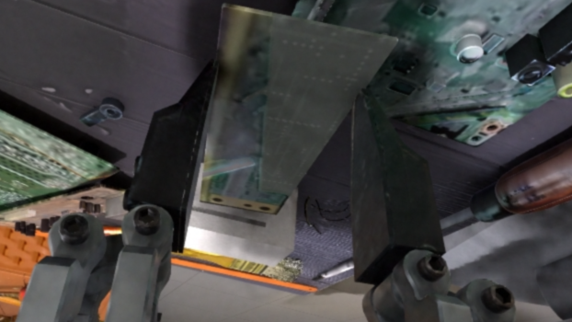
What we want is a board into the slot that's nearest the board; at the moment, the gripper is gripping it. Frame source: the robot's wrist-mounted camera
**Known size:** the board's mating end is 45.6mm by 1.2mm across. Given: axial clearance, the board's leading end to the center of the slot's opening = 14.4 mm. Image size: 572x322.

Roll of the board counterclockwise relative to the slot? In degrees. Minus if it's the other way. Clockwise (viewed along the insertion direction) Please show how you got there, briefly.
Across its leading end, its midline runs from [199, 201] to [276, 214]
Matched to the slot, that would run from [199, 200] to [276, 214]
So it's rolled about 1° counterclockwise
Answer: 1

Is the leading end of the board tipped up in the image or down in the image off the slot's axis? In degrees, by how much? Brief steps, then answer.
Leading end at [238, 207]
50 mm back along its center line: [251, 174]
If it were straight, that would be at [266, 165]
The difference has a component of 10.0 px down in the image
At about 1.84 px/mm, that's 10.0 / 1.84 = 5.4 mm
Its back end leans asin(5.4 / 50) = 6° that way, so its leading end points up in the image
Answer: Up, 6°
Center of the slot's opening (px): [228, 216]
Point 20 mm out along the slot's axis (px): [237, 202]
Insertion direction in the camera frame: [-0.26, 0.42, 0.87]
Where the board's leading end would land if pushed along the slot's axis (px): [231, 217]
